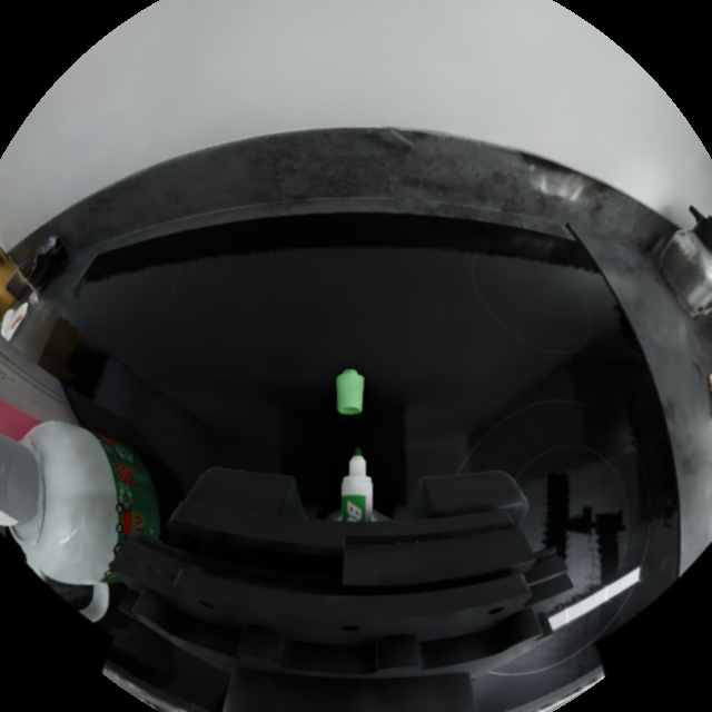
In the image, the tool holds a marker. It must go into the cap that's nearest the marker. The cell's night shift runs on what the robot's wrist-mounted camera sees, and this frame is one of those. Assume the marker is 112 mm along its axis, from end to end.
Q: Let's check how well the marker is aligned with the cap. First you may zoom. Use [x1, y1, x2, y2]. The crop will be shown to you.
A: [310, 390, 440, 520]
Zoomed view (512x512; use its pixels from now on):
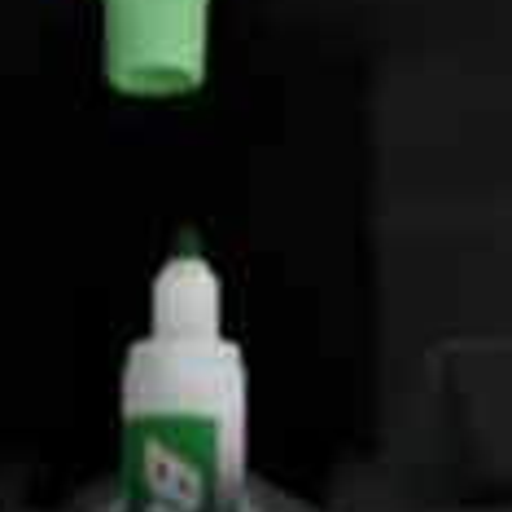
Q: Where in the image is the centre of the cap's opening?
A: (154, 80)
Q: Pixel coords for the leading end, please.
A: (186, 225)
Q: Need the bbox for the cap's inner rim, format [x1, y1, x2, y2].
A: [112, 66, 196, 93]
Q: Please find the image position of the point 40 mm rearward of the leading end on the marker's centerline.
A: (182, 487)
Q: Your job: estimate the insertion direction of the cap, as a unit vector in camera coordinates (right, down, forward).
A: [0.01, -0.87, 0.49]
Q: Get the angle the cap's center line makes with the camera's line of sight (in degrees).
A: 72°
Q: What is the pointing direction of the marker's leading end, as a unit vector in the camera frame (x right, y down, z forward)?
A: [0.02, -0.82, 0.57]
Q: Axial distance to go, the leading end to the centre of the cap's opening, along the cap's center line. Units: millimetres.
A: 25.5 mm
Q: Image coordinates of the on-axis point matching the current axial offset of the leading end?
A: (152, 232)
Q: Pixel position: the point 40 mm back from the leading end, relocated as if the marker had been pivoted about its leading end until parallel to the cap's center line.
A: (185, 487)
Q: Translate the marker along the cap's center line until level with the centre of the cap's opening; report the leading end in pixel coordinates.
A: (187, 68)
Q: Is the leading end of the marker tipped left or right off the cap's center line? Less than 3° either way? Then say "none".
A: none
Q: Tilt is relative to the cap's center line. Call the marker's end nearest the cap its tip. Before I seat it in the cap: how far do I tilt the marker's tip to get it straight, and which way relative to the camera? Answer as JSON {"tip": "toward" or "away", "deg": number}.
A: {"tip": "toward", "deg": 5}
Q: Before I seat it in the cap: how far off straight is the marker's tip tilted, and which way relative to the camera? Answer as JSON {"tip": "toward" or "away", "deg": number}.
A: {"tip": "away", "deg": 5}
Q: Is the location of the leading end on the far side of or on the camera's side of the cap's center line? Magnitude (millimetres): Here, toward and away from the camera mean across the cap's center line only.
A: Can't tell exactly from this view: somewhere between 9.0 mm to the camera's side and 1.0 mm to the far side. I'd look again from closer, or from another side.
